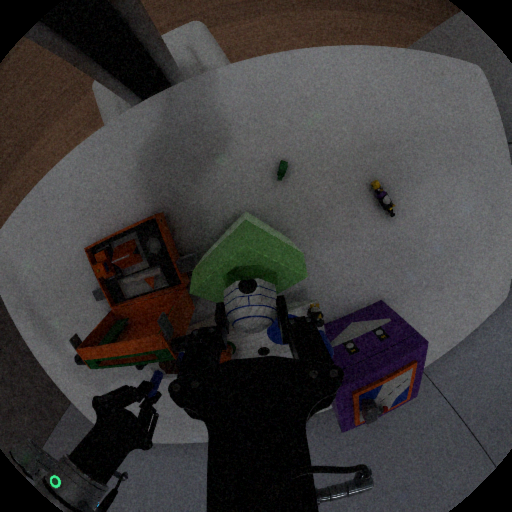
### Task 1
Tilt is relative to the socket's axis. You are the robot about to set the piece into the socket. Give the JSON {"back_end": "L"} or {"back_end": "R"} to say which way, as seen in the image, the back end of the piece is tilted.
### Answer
{"back_end": "R"}

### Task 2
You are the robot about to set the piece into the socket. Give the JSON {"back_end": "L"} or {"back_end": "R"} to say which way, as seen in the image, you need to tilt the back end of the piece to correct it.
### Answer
{"back_end": "L"}
